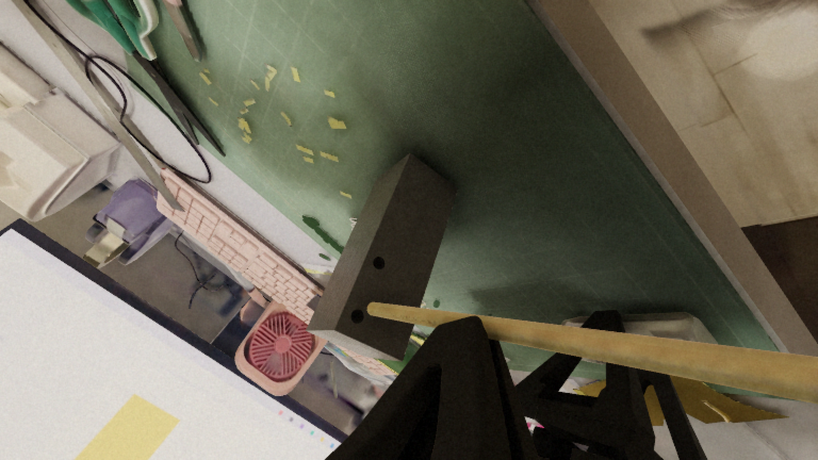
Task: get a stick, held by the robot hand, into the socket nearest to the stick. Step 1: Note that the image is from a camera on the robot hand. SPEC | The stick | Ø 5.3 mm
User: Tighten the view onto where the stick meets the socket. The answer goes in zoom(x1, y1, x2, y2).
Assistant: zoom(320, 250, 430, 360)
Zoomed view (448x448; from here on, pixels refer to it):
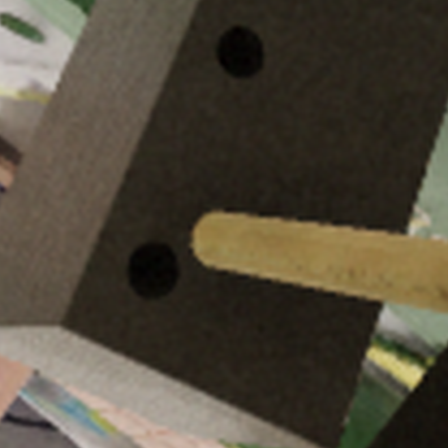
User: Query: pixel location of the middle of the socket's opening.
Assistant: [153, 270]
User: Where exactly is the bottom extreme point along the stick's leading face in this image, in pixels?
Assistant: [214, 266]
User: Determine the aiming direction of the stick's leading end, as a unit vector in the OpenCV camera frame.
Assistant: [-0.52, 0.12, 0.84]
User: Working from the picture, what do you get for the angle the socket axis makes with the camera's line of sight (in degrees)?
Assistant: 25
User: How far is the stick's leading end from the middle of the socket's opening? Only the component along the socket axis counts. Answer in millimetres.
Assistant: 14 mm
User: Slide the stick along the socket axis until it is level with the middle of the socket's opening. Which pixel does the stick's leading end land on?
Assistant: [157, 245]
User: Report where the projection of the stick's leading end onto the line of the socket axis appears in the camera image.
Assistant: [210, 265]
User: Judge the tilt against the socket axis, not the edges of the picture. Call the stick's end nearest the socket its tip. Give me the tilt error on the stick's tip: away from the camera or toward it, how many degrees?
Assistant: Away from the camera, 2°
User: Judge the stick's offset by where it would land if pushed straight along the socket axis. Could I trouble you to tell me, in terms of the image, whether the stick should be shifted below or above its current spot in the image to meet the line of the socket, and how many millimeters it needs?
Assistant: Below, 3 mm
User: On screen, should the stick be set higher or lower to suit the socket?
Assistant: lower
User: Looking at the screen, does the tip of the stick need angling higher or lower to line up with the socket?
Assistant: Lower
